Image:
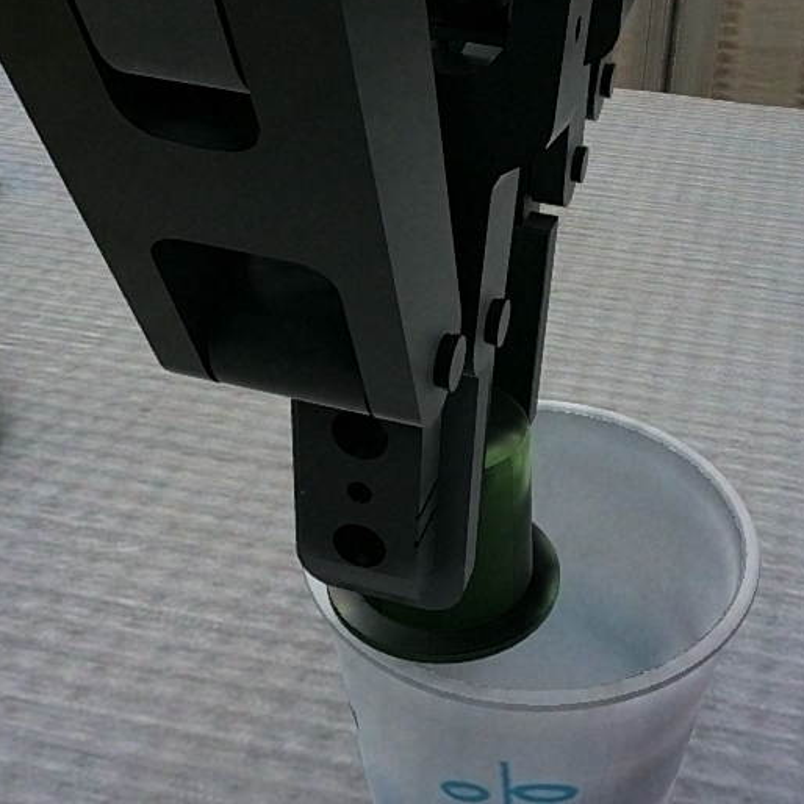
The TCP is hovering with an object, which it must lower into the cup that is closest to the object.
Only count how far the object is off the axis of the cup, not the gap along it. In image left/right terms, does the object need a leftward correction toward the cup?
No
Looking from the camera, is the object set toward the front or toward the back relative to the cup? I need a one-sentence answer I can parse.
It is set toward the front.
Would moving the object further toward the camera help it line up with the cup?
No
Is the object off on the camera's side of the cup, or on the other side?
the camera's side
